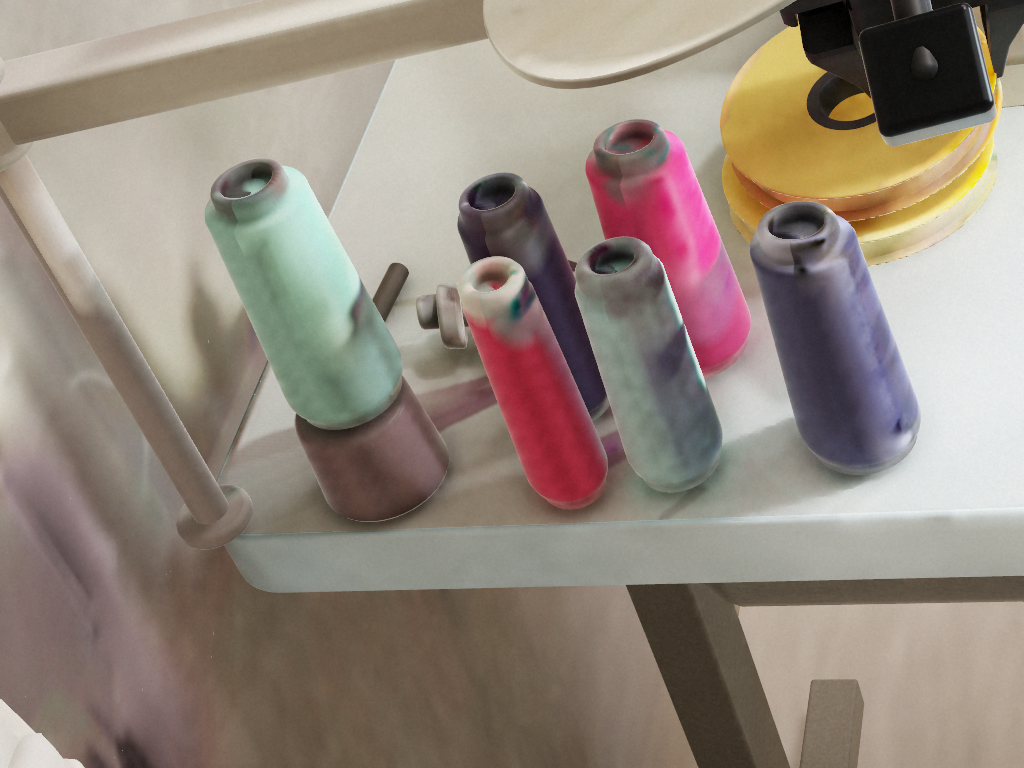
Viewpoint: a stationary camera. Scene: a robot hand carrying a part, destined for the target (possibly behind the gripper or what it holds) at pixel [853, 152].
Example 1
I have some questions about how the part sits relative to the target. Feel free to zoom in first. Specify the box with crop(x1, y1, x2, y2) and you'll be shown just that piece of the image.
crop(504, 0, 1024, 520)
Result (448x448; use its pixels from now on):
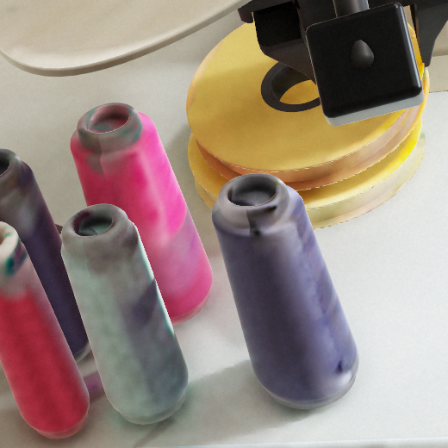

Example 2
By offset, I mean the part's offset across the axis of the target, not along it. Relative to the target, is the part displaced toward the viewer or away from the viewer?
Away from the viewer

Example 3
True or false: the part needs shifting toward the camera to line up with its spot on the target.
True

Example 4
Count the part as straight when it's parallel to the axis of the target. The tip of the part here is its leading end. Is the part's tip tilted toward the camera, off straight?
No.

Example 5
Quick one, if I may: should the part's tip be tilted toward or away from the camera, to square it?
Toward

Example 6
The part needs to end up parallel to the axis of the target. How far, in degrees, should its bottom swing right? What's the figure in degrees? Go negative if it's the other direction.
-4

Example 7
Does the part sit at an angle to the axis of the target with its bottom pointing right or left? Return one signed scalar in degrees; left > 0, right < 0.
-4

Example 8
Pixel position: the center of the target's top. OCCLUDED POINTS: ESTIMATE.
(301,131)

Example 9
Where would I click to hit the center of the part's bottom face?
(309,102)

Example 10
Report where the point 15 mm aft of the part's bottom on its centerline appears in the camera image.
(302,82)

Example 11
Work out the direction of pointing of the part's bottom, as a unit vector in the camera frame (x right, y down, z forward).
[0.36, 0.59, 0.72]

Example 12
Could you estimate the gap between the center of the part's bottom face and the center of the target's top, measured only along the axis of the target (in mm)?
14.0 mm

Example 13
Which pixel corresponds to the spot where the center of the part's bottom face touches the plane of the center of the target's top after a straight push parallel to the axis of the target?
(313,124)

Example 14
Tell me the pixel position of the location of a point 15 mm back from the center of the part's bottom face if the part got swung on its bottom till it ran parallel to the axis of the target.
(303,79)
